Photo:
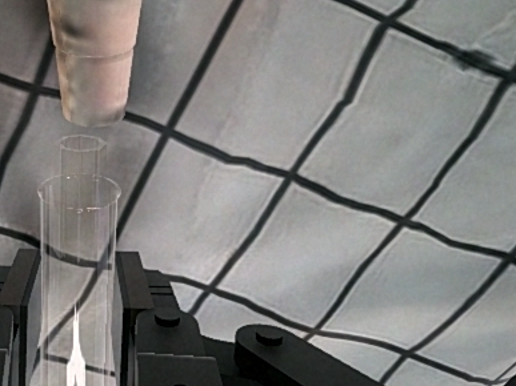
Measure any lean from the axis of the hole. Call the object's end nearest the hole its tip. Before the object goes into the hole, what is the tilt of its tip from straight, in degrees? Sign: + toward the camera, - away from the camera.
-10°

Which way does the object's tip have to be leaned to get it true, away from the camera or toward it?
Toward

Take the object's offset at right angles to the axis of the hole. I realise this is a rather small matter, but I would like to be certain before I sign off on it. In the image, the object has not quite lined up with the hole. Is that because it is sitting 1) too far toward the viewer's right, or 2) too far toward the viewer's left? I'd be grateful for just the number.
2

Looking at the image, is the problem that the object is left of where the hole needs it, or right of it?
It's left of it.

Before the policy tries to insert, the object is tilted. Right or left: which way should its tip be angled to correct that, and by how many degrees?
Left, 2 degrees

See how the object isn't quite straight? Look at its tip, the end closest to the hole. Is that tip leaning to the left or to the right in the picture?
Right
